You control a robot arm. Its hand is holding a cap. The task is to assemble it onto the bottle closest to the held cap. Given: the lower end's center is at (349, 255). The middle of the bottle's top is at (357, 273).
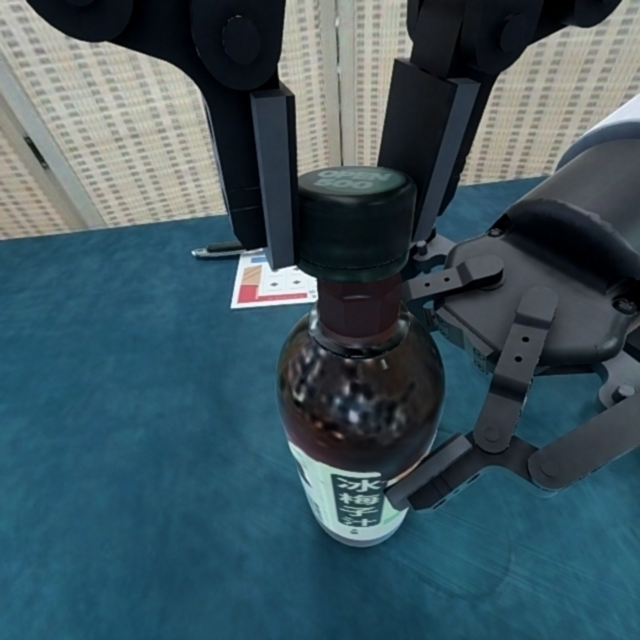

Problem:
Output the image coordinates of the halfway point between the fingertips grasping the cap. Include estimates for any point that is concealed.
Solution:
(340, 214)
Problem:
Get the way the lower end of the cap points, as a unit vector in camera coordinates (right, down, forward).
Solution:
[0.04, 0.80, 0.60]
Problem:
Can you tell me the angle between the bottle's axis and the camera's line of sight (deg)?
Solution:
51
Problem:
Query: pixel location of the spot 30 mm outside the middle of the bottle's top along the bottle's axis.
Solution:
(356, 163)
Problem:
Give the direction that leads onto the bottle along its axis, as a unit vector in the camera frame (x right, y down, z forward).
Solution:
[0.09, 0.68, 0.73]
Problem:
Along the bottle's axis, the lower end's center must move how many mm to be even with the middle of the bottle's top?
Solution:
7.0 mm
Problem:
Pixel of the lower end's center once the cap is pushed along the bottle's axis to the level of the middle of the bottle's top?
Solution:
(350, 275)
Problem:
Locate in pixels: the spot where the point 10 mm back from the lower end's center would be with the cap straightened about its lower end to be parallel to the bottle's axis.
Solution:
(348, 220)
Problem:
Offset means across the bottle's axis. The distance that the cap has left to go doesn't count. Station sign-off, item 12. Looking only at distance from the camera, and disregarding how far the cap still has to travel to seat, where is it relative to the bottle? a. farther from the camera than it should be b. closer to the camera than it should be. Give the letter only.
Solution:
b
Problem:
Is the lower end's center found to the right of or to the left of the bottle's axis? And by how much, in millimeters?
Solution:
2.0 mm left
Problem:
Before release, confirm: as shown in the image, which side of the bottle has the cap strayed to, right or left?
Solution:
Left
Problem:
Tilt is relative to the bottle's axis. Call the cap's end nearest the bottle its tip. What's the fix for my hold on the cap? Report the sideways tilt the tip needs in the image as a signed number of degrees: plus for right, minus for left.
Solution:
2°
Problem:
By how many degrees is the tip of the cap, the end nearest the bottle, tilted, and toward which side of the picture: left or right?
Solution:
2° to the left
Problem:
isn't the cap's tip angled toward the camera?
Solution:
yes
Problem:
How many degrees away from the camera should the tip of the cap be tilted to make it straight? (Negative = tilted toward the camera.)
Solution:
10°
